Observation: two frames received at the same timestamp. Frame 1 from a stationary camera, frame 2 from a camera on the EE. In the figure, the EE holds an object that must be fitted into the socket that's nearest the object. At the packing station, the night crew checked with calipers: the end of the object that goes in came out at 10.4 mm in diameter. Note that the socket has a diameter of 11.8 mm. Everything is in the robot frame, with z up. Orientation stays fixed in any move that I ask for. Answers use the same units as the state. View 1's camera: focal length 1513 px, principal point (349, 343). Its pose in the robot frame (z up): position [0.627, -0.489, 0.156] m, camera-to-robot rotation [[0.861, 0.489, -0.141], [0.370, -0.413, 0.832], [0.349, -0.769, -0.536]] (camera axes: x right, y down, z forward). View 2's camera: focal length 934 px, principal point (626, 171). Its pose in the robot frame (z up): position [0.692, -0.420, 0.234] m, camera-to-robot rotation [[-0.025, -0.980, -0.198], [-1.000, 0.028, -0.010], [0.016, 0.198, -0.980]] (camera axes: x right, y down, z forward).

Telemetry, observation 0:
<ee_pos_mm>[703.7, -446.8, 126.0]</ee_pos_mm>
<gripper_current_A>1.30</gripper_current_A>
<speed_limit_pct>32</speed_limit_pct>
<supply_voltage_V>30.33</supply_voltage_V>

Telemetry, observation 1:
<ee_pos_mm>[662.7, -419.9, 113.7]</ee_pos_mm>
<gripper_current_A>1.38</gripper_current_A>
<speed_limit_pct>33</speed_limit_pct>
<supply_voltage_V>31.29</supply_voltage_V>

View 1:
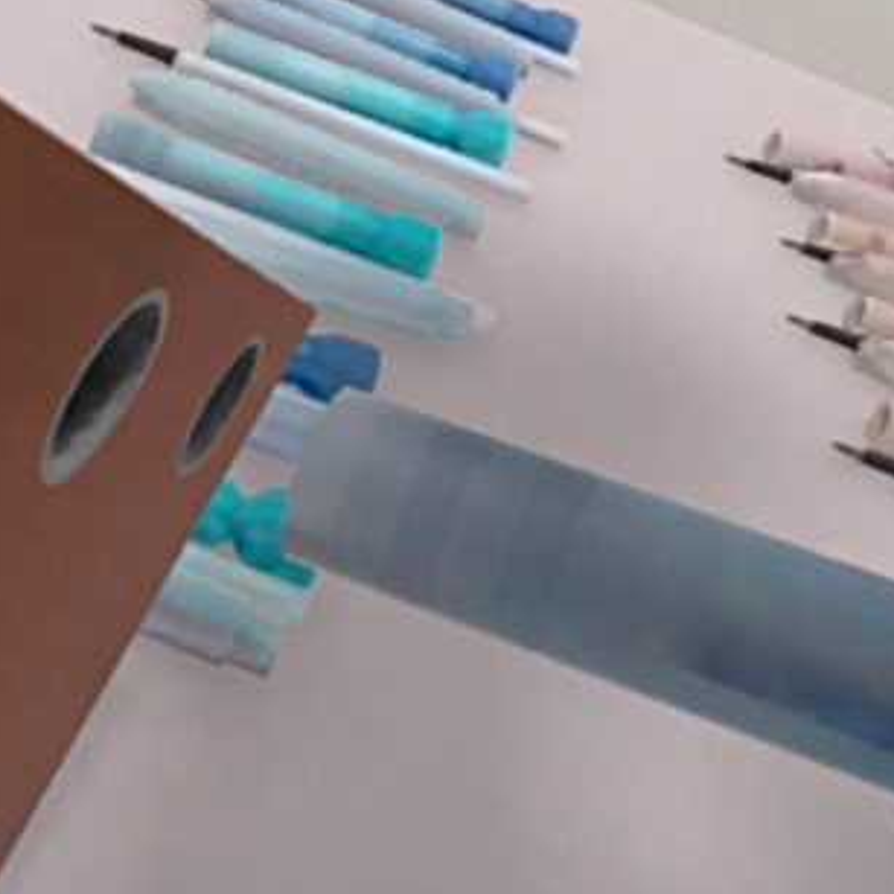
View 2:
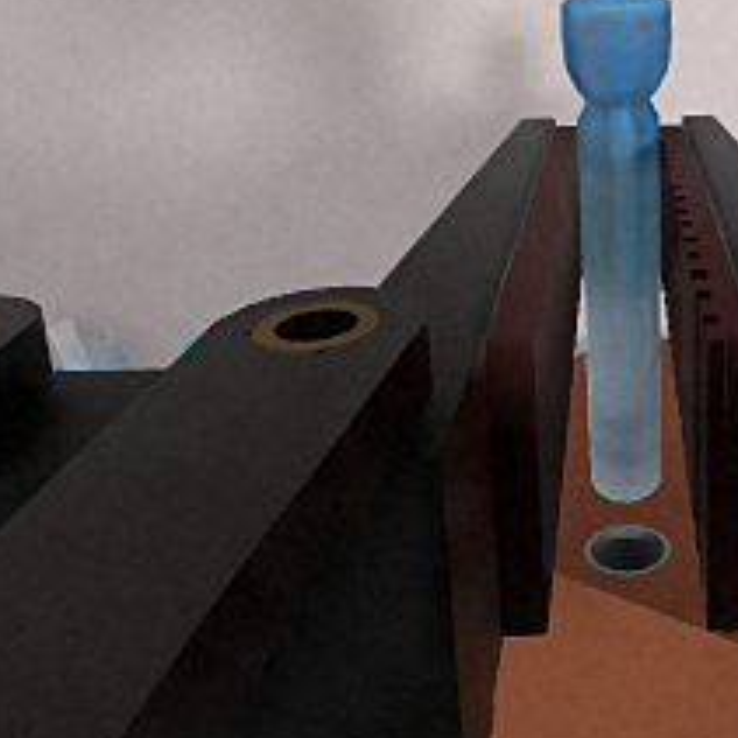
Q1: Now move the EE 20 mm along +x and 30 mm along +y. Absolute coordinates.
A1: [682.7, -389.9, 113.7]

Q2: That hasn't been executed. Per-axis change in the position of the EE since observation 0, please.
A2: [-41.0, 26.9, -12.3]

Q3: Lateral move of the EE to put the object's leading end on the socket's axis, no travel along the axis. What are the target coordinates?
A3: [662.7, -419.9, 111.1]
